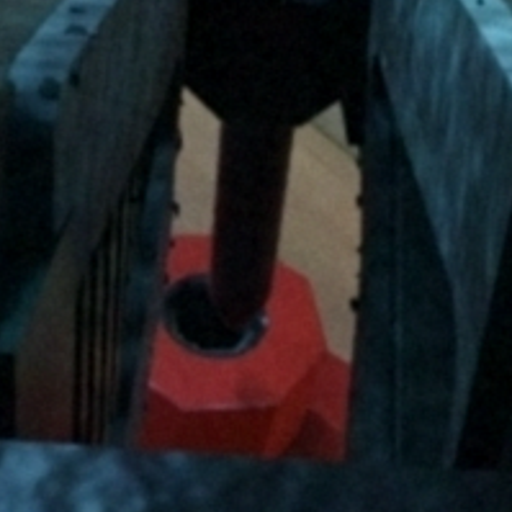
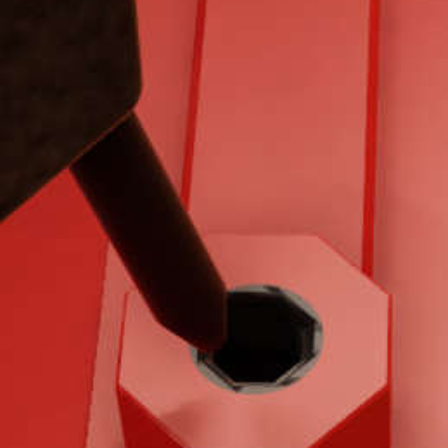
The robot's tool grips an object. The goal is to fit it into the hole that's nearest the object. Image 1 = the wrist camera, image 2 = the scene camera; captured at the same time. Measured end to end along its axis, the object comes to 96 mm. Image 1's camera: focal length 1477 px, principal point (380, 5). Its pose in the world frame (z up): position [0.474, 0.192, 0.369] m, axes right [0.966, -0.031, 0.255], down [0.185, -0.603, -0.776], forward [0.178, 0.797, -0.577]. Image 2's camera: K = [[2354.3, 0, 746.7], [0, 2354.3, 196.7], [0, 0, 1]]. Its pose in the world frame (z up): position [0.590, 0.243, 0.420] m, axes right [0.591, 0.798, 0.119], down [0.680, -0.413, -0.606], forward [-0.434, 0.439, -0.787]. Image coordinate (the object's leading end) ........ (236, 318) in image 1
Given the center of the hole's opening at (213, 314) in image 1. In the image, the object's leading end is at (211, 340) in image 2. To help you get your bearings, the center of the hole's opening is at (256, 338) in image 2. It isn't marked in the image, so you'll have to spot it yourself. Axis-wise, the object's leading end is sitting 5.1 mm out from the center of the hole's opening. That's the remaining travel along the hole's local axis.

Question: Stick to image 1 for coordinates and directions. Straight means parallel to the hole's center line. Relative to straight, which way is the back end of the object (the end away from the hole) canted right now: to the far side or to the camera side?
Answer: Camera side
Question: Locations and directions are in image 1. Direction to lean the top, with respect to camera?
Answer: Away from the camera.
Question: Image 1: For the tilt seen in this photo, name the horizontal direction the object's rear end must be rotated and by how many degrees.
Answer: Right, 5.5°
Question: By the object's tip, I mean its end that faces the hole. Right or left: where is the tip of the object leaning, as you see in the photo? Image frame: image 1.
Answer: right
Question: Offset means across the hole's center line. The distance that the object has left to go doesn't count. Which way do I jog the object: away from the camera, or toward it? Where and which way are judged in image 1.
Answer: away
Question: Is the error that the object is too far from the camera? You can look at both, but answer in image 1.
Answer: No
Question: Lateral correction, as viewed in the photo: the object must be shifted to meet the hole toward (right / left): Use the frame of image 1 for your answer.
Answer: Left
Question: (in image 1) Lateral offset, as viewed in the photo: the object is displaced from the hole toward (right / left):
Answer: Right
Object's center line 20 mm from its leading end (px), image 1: (249, 201)
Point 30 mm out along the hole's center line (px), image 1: (278, 90)
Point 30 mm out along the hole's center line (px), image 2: (237, 107)
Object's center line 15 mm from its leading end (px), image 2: (151, 231)
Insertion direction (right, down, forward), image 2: [-0.12, 0.61, 0.79]
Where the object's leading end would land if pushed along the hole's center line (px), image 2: (215, 375)
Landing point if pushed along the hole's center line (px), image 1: (226, 353)
